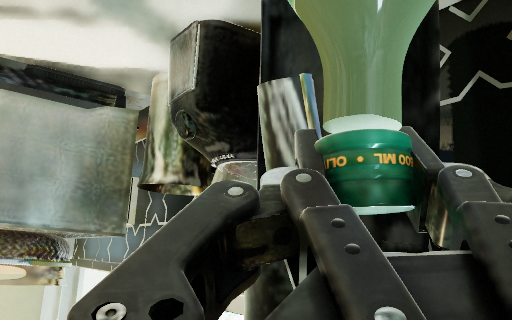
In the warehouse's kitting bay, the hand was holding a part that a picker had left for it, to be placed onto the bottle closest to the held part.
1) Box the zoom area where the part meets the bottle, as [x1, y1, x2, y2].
[300, 80, 460, 240]
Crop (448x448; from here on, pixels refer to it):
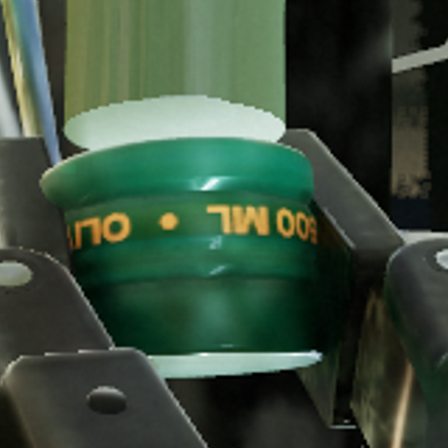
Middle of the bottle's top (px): [172, 131]
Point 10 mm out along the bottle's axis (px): [171, 214]
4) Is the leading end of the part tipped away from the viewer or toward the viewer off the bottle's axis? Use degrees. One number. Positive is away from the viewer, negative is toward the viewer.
-2
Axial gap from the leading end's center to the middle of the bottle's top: 4.4 mm
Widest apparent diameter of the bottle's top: 221 px
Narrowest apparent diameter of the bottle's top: 61 px
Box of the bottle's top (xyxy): [63, 98, 284, 159]
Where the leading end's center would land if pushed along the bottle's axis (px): [171, 132]
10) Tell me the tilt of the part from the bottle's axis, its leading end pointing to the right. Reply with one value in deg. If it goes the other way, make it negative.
-4
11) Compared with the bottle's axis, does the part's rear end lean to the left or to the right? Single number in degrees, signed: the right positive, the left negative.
4
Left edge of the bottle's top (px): [62, 132]
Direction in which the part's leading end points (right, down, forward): [-0.02, -0.98, 0.20]
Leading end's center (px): [171, 168]
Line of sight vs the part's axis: 77°
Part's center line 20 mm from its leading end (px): [183, 339]
